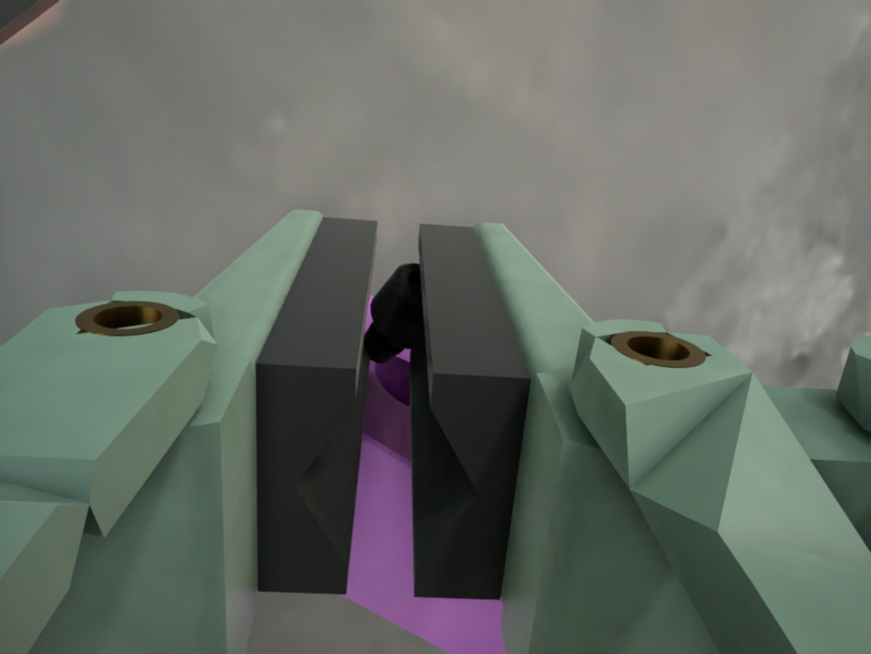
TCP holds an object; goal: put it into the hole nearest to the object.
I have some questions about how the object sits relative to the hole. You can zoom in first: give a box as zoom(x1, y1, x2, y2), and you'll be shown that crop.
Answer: zoom(210, 210, 460, 460)
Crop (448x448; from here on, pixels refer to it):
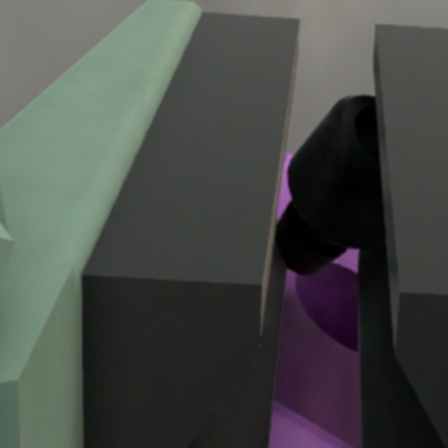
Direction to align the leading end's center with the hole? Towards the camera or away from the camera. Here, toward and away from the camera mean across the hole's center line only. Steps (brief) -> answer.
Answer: Leading end at [295, 252], hole at [349, 307]
Gap along the axis ≈ 3.3 mm
Pushed straight in, it lands at [274, 280]
Its miss has a component of 25.4 px towards the camera
Scale that way ≈ 6.49 px/mm
Offset = 25.4 / 6.49 = 3.9 mm
Answer: away
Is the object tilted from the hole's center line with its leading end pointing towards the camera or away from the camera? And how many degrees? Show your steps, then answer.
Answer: Leading end at [295, 252]
10 mm back along its center line: [361, 176]
If it were straight, that would be at [363, 163]
The difference has a component of 9.4 px towards the camera
At about 5.91 px/mm, that's 9.4 / 5.91 = 1.6 mm
Its rear end leans asin(1.6 / 10) = 9° that way, so its leading end points away from the camera
Answer: 9° away
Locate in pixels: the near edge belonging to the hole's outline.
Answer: [328, 336]
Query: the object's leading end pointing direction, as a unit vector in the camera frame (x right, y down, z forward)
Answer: [-0.55, 0.59, 0.59]
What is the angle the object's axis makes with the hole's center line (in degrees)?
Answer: 10
